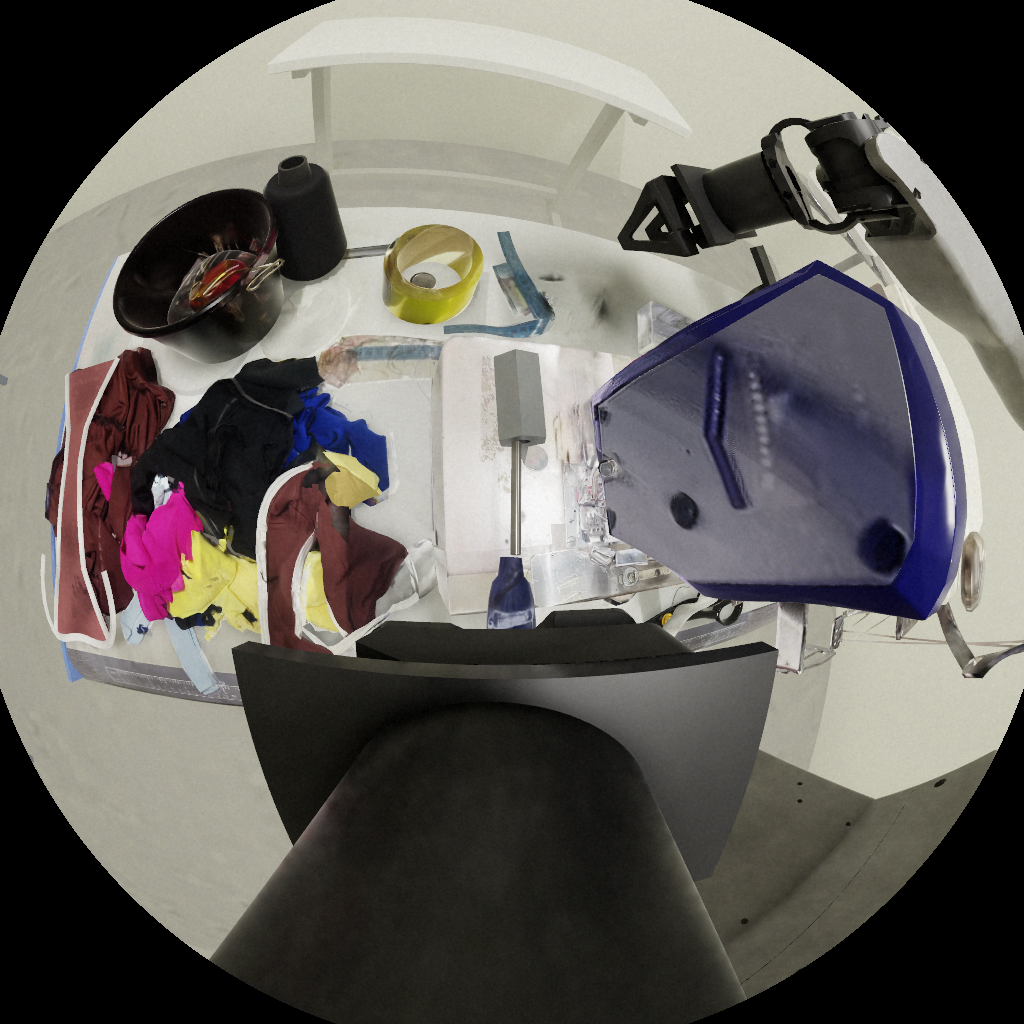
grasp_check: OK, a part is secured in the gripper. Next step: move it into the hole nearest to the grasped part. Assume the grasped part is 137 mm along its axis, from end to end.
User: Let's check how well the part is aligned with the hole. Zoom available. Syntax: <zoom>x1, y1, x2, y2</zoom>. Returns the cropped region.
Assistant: <zoom>470, 420, 570, 520</zoom>
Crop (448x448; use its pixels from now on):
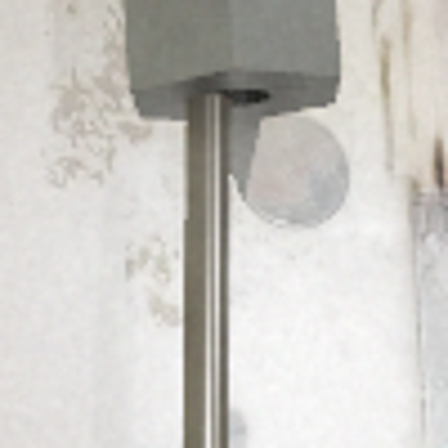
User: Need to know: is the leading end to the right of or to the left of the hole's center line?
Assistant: Left
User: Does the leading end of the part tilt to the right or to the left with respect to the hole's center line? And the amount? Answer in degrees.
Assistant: 4 deg right
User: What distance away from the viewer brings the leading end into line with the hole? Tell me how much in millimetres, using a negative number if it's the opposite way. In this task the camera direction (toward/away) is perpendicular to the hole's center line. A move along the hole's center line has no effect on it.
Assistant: 2.9
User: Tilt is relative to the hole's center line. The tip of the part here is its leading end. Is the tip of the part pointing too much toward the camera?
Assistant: No
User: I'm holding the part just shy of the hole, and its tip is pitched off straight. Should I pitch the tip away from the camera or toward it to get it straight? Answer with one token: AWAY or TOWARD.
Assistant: TOWARD
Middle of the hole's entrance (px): [236, 98]
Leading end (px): [208, 98]
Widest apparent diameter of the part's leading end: 46 px
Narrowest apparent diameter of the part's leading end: 15 px
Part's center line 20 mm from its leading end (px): [209, 286]
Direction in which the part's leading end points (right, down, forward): [0.00, -0.99, 0.15]
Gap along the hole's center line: 0.5 mm
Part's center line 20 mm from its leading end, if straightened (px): [222, 289]
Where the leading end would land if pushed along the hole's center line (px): [208, 93]
